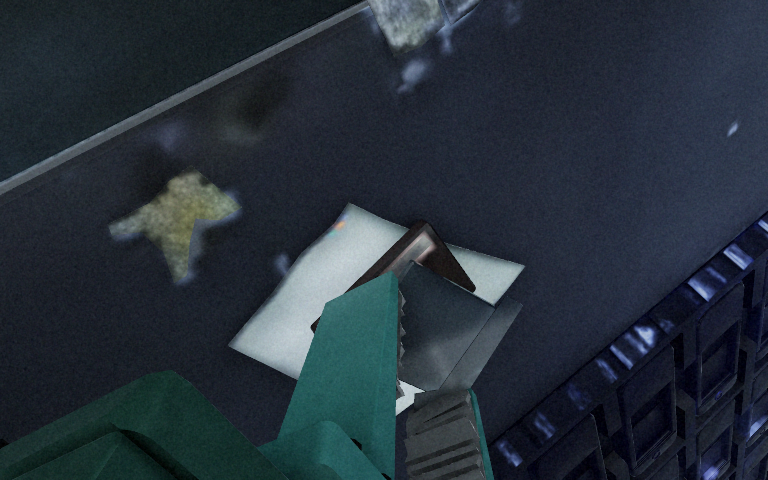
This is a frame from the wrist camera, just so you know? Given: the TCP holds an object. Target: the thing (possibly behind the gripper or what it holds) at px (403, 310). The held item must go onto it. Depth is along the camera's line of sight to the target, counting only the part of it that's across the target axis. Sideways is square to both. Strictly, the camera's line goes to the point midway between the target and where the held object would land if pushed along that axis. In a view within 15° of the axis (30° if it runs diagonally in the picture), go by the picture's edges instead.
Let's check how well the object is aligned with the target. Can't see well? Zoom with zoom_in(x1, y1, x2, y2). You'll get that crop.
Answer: zoom_in(260, 160, 530, 430)
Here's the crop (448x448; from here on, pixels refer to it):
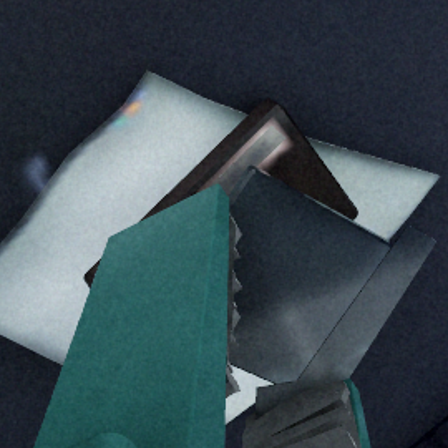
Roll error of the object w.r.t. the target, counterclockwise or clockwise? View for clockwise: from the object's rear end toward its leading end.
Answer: counterclockwise
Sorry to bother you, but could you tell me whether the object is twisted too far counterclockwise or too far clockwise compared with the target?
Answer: Counterclockwise
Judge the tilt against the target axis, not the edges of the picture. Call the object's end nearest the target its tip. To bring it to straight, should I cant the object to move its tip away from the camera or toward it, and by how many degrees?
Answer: Tip toward the camera, 13°
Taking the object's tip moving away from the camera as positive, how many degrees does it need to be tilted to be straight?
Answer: -13°
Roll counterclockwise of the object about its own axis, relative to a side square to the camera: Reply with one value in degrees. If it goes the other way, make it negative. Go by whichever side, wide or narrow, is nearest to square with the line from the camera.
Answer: 30
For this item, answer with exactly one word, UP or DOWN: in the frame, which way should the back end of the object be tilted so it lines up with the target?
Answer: UP
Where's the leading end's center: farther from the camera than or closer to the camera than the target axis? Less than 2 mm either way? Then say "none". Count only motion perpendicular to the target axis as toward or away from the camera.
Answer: none
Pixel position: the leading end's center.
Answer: (269, 279)
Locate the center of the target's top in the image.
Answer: (238, 250)
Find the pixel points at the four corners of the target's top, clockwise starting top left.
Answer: (88, 292), (282, 102), (363, 214), (198, 383)
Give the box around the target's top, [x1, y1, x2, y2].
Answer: [88, 102, 363, 383]
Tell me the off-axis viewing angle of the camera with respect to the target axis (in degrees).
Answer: 42
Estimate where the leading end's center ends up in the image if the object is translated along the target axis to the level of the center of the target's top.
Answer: (237, 248)
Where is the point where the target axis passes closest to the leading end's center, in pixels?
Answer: (270, 281)
